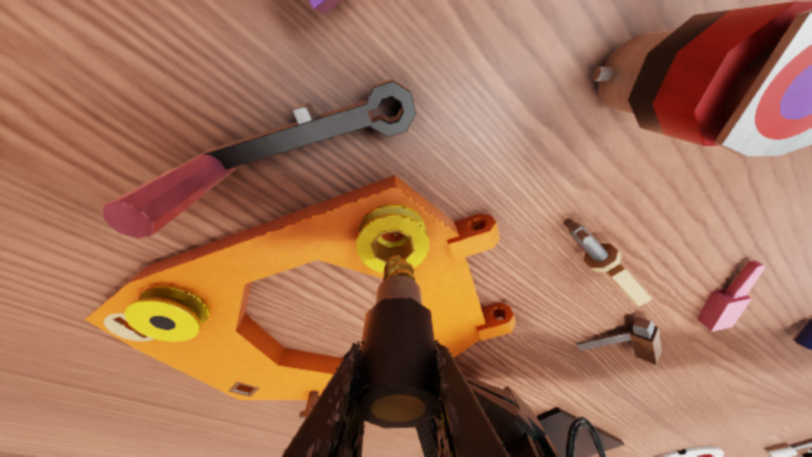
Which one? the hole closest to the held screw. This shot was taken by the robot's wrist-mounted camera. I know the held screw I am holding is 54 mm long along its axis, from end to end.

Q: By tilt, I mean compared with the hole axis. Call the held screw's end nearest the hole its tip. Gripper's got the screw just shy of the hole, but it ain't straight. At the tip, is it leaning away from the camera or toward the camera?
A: Away
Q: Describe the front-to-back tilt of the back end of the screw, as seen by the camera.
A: Leaning toward the camera
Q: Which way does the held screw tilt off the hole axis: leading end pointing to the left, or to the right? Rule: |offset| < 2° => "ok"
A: right
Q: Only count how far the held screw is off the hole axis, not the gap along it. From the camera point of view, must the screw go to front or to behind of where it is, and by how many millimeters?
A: To behind, 2.2 mm
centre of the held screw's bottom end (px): (399, 265)
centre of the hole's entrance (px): (393, 248)
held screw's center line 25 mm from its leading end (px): (398, 313)
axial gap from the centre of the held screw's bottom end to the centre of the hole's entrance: 14.5 mm
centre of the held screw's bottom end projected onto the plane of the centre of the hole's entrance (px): (397, 244)
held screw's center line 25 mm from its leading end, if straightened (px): (402, 315)
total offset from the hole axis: 3.1 mm
